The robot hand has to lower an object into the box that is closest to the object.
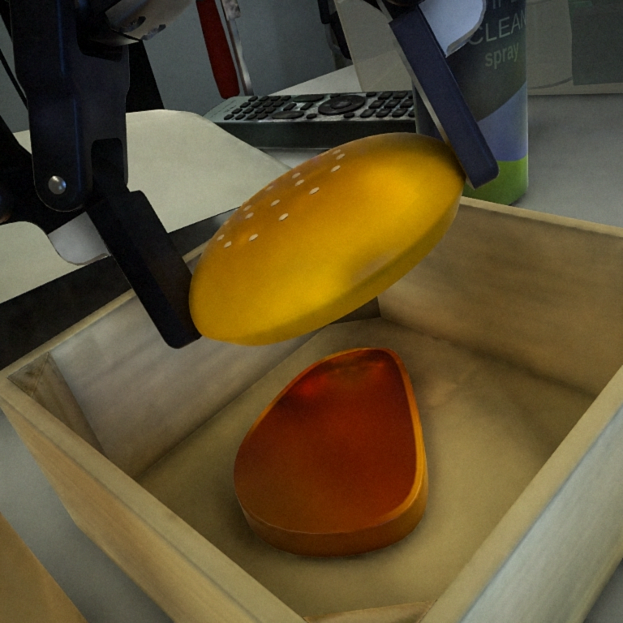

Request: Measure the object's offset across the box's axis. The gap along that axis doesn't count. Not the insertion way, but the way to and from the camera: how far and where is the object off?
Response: 6.6 mm too far from the camera
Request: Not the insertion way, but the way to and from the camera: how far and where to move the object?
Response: 6.6 mm closer to the camera
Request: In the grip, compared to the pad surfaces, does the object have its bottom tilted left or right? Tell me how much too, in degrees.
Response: 0°
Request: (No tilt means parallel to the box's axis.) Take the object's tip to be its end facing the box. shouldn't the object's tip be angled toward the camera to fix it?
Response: no
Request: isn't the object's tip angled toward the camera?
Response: yes
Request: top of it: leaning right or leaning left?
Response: left
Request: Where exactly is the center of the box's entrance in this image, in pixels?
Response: [339, 319]
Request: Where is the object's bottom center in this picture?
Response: [330, 257]
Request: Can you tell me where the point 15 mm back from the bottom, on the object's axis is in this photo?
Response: [298, 205]
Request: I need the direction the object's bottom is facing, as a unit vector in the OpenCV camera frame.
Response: [0.51, 0.77, 0.39]
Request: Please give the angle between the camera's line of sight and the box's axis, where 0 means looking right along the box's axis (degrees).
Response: 54°
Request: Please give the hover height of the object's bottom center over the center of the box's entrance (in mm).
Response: 13.7 mm
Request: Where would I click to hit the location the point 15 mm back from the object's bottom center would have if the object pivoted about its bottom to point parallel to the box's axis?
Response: [319, 201]
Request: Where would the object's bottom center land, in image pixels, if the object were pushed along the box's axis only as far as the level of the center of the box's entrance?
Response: [340, 303]
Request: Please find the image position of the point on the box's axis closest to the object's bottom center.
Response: [329, 272]
